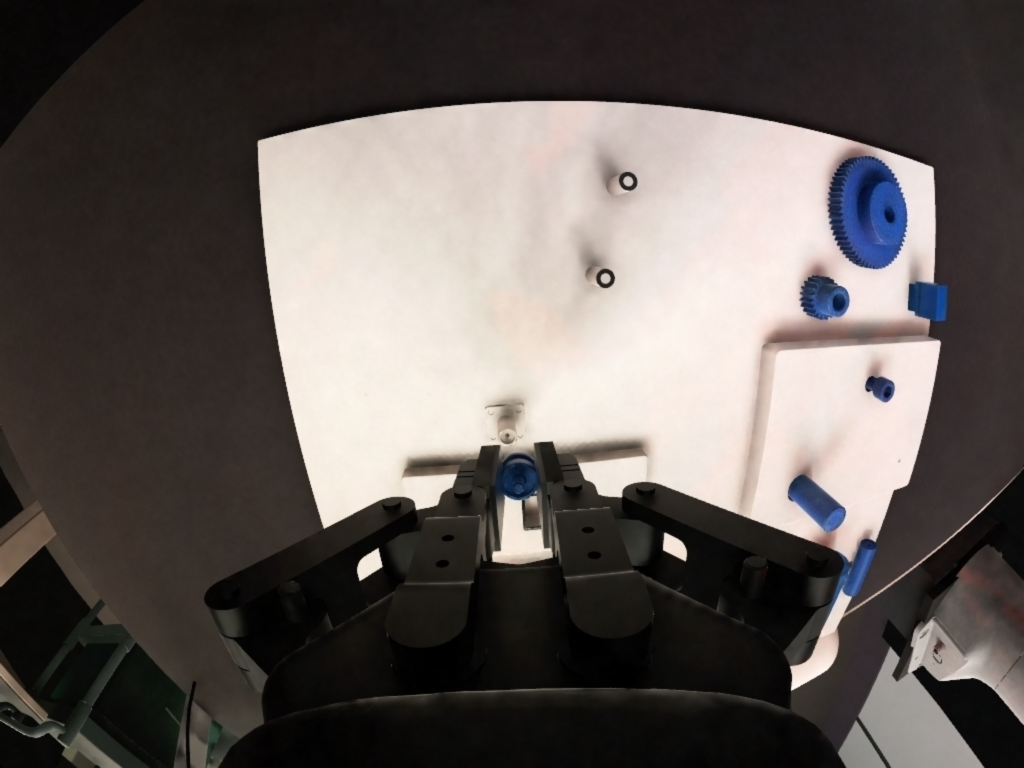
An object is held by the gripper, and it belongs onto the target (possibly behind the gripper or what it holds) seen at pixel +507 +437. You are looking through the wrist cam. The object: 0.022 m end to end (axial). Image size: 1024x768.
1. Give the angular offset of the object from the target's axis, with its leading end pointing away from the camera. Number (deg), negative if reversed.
14
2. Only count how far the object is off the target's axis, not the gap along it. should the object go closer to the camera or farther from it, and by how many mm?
closer to the camera, 3 mm
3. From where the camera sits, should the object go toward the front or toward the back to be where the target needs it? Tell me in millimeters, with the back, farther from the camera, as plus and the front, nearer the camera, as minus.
-3 mm
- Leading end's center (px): x=519, y=469
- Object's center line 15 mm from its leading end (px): x=519, y=481
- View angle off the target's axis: 25°
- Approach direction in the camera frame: [-0.06, -0.30, 0.95]
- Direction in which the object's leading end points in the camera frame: [0.01, -0.08, 1.00]
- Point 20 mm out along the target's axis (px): x=510, y=459
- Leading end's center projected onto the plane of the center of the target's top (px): x=514, y=442
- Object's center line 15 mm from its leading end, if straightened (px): x=522, y=490
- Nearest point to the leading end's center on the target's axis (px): x=511, y=465
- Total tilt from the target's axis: 14°
